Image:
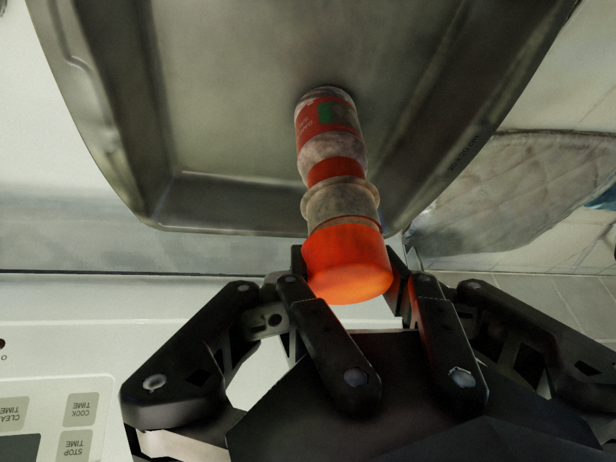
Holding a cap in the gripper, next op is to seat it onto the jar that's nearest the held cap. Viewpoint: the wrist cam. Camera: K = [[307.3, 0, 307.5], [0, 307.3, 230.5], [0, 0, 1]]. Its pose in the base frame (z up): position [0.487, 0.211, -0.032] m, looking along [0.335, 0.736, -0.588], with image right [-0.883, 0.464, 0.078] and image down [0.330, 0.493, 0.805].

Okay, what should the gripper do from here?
Move the cap 2.6 mm right and 2.3 mm toward the camera. Then guide it straight on.

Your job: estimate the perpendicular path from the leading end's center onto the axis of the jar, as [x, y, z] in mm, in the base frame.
[-3.2, -1.5, 0.0]

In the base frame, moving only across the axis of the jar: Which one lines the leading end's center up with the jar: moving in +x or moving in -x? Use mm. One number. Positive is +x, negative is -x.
-3.2

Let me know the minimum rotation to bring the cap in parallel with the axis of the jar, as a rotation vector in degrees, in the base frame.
[0, 0, 0]

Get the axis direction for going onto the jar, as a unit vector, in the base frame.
[0.00, 0.00, -1.00]

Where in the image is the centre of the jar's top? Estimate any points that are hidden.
(345, 237)

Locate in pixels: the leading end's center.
(342, 248)

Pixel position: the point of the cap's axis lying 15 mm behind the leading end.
(346, 273)

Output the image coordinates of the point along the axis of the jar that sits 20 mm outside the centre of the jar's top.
(351, 271)

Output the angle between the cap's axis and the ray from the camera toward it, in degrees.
57.8°

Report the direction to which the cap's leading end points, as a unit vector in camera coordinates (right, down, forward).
[-0.07, -0.80, 0.59]

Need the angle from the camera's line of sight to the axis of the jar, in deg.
56.2°

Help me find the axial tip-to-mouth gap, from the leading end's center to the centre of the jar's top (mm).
4.6 mm

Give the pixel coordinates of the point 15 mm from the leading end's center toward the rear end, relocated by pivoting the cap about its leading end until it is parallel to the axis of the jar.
(346, 274)

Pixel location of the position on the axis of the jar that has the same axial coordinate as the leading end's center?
(346, 245)

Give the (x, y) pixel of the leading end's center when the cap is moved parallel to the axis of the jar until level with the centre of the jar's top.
(340, 241)

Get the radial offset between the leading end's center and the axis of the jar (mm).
3.5 mm
